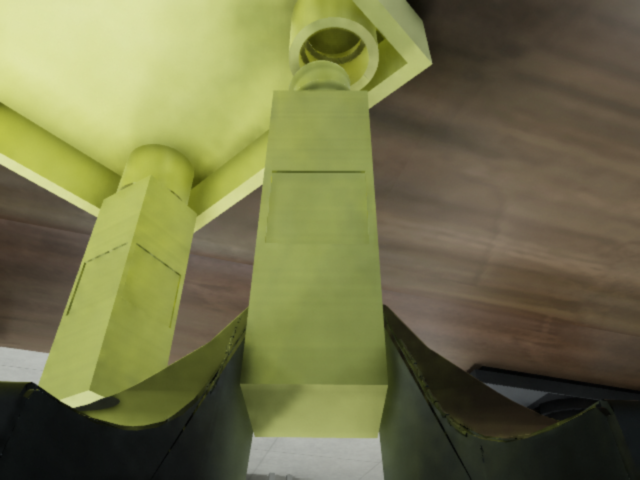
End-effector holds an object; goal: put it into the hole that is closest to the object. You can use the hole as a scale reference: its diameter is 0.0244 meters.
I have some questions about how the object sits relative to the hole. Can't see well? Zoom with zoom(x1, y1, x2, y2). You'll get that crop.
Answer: zoom(170, 0, 470, 300)
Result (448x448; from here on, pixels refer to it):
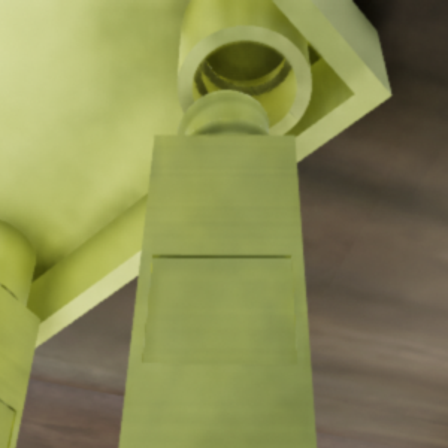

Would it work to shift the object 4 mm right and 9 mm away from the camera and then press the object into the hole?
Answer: Not yet. That move goes the wrong way. Shift the object 4 mm right and 9 mm towards the camera. Then guide it straight in.

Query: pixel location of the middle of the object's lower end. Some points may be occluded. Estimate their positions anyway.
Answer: (227, 124)

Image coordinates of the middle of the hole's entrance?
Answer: (244, 89)

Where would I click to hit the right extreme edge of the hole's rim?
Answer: (297, 88)

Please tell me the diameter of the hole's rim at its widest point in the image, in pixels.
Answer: 105 px

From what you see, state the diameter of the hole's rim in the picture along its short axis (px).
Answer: 93 px

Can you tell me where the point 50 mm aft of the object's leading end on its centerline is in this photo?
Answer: (224, 267)

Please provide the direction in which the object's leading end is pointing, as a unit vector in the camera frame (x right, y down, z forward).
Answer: [0.01, -0.77, 0.64]

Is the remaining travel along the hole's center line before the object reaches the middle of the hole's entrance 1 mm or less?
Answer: yes

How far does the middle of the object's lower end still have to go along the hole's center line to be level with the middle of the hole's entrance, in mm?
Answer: 1 mm

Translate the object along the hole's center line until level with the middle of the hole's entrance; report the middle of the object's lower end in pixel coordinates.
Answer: (227, 122)
